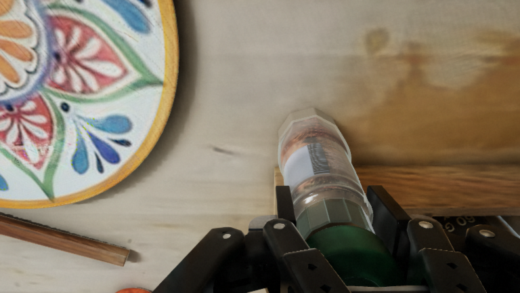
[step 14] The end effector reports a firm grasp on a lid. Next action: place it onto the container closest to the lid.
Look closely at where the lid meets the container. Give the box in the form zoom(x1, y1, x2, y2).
zoom(280, 143, 430, 293)
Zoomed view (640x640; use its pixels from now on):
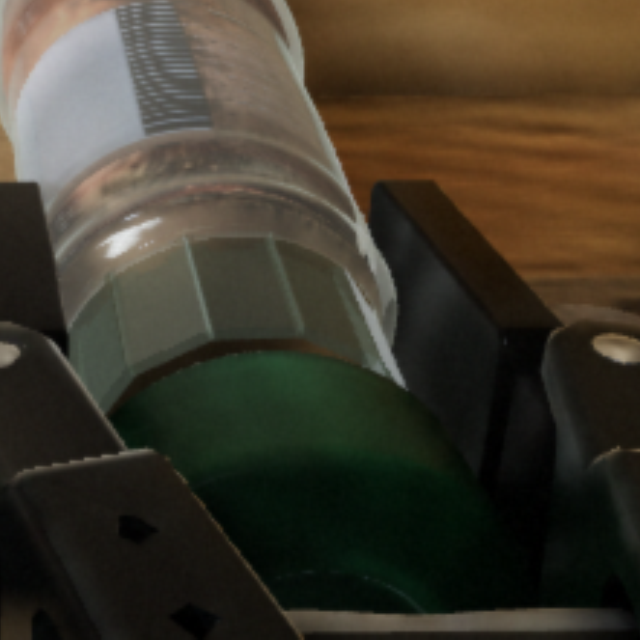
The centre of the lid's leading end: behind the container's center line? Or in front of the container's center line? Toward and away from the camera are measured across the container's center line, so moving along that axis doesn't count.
behind
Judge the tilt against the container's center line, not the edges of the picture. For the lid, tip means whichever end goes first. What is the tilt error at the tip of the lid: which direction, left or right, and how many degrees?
Left, 1.9°
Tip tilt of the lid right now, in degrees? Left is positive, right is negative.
+1.9°
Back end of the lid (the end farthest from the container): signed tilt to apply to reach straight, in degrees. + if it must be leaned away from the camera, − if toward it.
9.0°
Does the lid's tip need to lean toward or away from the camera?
It needs to lean toward the camera.
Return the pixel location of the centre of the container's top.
[245, 456]
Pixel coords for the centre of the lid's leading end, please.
[262, 525]
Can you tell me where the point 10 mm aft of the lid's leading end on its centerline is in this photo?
[286, 599]
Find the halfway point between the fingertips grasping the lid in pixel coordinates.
[196, 252]
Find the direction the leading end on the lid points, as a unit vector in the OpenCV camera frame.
[0.02, -0.33, 0.94]
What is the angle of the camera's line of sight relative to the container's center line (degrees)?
47.3
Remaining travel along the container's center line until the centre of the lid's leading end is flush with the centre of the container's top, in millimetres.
7 mm
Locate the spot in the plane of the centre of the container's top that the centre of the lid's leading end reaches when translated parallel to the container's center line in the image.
[247, 469]
